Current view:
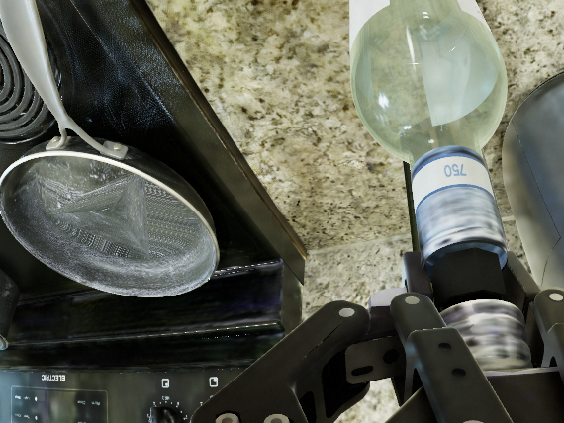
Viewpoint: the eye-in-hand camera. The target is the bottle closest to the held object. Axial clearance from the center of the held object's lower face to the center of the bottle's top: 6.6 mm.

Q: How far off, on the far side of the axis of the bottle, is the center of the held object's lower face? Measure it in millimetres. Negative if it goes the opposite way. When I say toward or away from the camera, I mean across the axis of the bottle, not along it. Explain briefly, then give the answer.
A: Leading end at (476, 324), bottle at (472, 307)
Gap along the axis ≈ 6.6 mm
Pushed straight on, it lands at (473, 304)
Its miss has a component of 2.2 px towards the camera
Scale that way ≈ 1.31 px/mm
Offset = 2.2 / 1.31 = 1.7 mm
=> -1.7

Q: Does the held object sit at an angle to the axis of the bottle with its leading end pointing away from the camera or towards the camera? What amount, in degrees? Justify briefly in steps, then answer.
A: If it were straight, the held object would be seen about 68° from end-on
It's seen about 62° from end-on
Its rear end leans 68 - 62 = 6° towards the camera, so its leading end points away from the camera
=> Away, 6°

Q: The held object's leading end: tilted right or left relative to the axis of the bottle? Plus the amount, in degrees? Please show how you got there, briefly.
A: Leading end at (476, 324)
10 mm back along its center line: (480, 353)
If it were straight, that would be at (481, 354)
The difference has a component of 0.8 px left
At about 3.35 px/mm, that's 0.8 / 3.35 = 0.2 mm
Its rear end leans asin(0.2 / 10) = 1° that way, so its leading end points right
=> Right, 1°

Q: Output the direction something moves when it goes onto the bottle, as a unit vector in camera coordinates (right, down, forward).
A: [-0.03, -0.82, 0.57]

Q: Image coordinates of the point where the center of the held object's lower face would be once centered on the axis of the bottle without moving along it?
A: (475, 326)
